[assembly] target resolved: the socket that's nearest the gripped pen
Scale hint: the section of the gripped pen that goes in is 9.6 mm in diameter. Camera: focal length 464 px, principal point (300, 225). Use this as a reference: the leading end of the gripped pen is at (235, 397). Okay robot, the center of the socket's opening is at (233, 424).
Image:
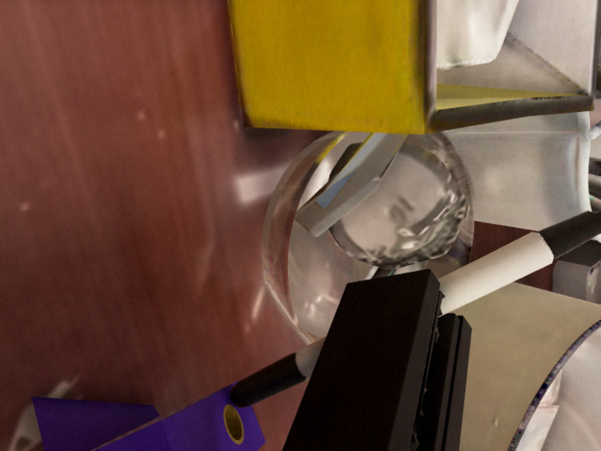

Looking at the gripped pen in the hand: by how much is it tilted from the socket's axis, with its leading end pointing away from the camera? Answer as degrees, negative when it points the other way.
10

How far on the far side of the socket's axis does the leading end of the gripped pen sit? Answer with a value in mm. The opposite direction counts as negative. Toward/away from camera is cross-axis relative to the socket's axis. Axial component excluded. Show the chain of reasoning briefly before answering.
Leading end at (235, 397), socket at (233, 424)
Gap along the axis ≈ 1.6 mm
Pushed straight in, it lands at (231, 399)
Its miss has a component of 5.9 px further from the camera
Scale that way ≈ 1.28 px/mm
Offset = 5.9 / 1.28 = 4.6 mm
=> 4.6

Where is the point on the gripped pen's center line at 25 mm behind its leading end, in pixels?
(294, 368)

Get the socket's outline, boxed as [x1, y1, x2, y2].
[225, 408, 242, 440]

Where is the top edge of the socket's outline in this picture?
(228, 408)

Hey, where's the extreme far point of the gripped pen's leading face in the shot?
(241, 395)

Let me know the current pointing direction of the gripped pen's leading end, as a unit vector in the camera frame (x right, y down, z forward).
[-0.82, 0.49, 0.30]

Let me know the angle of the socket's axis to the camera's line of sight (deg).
65°

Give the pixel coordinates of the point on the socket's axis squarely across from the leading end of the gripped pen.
(238, 422)
